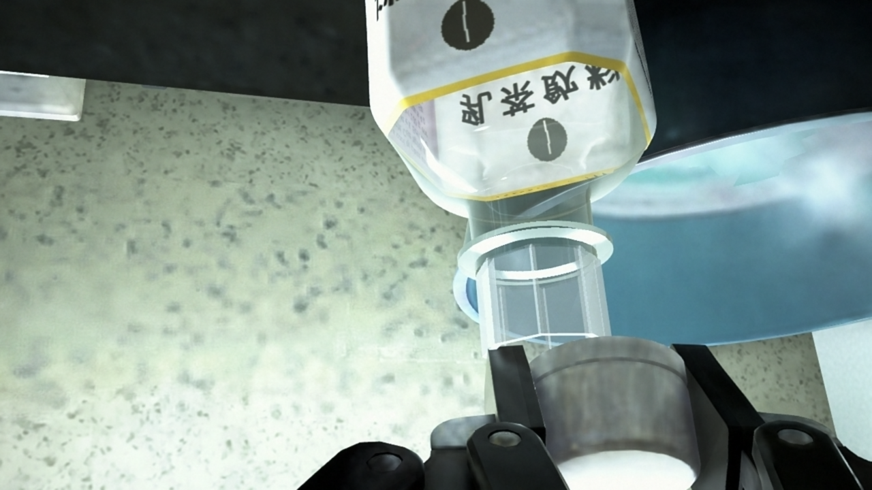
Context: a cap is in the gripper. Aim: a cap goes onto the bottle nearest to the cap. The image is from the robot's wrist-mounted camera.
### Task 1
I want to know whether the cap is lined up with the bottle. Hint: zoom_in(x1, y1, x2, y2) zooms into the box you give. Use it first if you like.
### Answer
zoom_in(400, 60, 830, 490)
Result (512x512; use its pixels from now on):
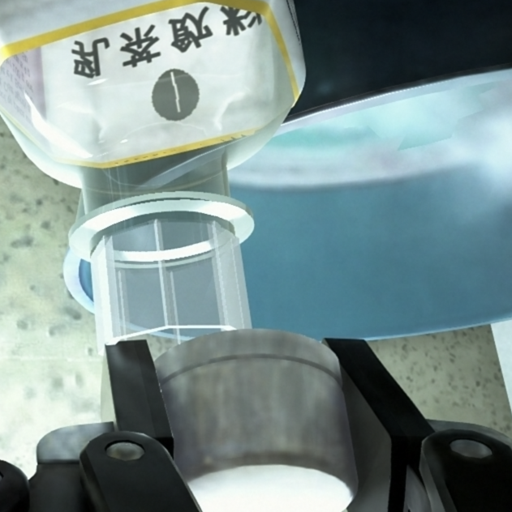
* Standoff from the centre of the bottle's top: 0.64 cm
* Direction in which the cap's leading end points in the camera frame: [0.01, -0.82, 0.58]

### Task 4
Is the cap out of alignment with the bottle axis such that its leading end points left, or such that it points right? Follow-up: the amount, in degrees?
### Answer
Right, 1°

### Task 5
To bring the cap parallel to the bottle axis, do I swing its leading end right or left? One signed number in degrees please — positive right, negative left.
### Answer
-1
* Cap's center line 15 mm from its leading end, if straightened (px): (253,465)
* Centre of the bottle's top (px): (174,346)

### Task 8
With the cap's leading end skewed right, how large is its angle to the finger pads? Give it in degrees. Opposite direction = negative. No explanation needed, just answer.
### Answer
+1

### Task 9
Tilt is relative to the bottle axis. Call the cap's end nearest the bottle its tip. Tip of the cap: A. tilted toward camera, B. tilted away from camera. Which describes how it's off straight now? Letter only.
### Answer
B

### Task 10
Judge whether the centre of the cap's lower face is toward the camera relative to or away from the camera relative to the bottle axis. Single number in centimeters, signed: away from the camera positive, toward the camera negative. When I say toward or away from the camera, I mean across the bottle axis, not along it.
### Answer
-0.25
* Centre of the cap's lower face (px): (240,373)
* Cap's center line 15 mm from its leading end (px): (251,459)
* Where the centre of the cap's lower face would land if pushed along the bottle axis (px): (235,336)
